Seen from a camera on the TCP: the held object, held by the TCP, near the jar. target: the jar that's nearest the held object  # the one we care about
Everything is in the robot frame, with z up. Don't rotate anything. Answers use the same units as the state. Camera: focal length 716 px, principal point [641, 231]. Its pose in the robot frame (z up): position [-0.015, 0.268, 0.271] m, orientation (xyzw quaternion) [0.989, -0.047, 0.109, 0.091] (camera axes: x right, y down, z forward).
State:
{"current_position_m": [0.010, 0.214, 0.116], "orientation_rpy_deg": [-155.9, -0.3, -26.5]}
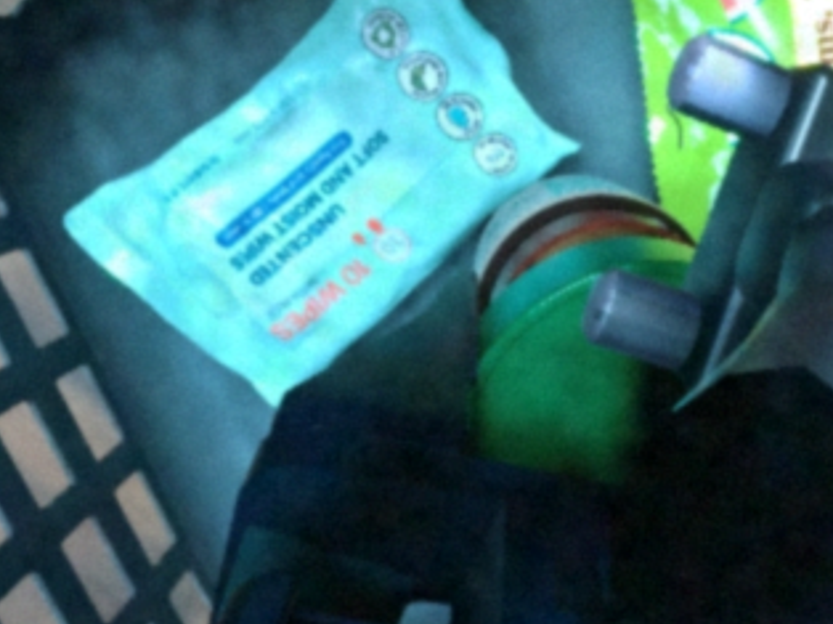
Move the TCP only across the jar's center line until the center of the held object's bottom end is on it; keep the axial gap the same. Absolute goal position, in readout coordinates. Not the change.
[0.014, 0.215, 0.116]

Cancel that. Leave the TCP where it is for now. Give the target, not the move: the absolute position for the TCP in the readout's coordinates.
[0.010, 0.214, 0.116]
